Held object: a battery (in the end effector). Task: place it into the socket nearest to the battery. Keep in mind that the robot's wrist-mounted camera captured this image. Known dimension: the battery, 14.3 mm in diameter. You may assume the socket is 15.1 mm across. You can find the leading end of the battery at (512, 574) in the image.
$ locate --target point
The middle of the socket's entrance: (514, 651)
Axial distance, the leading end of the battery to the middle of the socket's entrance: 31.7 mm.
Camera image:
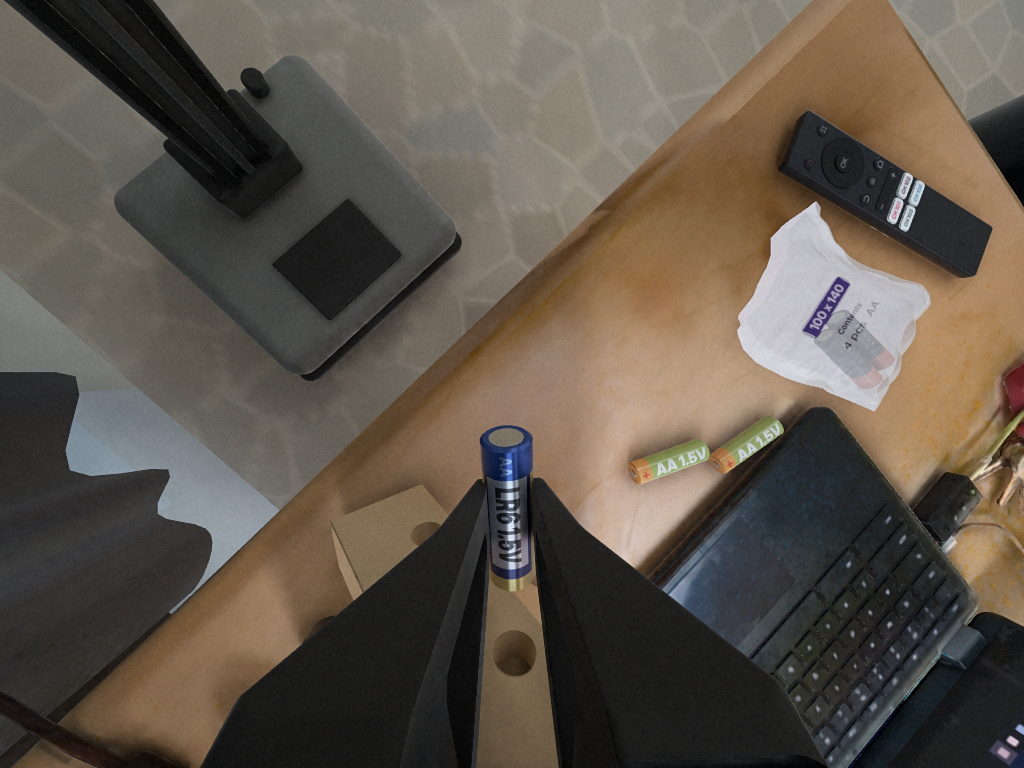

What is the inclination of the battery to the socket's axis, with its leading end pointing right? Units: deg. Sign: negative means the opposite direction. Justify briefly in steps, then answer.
Leading end at (512, 574)
50 mm back along its center line: (506, 438)
If it were straight, that would be at (518, 440)
The difference has a component of 12.6 px left
At about 3.73 px/mm, that's 12.6 / 3.73 = 3.4 mm
Its back end leans asin(3.4 / 50) = 4° that way, so its leading end points right
Answer: 4
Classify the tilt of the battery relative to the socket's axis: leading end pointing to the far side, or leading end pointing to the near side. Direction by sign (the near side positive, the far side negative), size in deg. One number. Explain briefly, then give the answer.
If it were straight, the battery would be seen about 40° from end-on
It's seen about 41° from end-on
Its back end leans 41 - 40 = 1° to the far side, so its leading end points to the near side
Answer: 1
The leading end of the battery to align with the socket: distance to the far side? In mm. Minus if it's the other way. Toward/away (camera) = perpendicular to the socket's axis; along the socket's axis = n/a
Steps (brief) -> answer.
Leading end at (512, 574), socket at (514, 651)
Gap along the axis ≈ 31.7 mm
Pushed straight in, it lands at (509, 638)
Its miss has a component of 13.1 px to the far side
Scale that way ≈ 2.95 px/mm
Offset = 13.1 / 2.95 = 4.4 mm
Answer: -4.4
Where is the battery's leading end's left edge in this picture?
(489, 573)
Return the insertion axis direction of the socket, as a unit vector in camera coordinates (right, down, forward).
[-0.03, 0.91, 0.41]
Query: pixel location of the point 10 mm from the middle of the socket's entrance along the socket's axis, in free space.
(515, 632)
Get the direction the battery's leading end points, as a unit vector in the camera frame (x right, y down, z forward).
[0.03, 0.92, 0.38]
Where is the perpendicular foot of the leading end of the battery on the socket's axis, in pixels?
(518, 587)
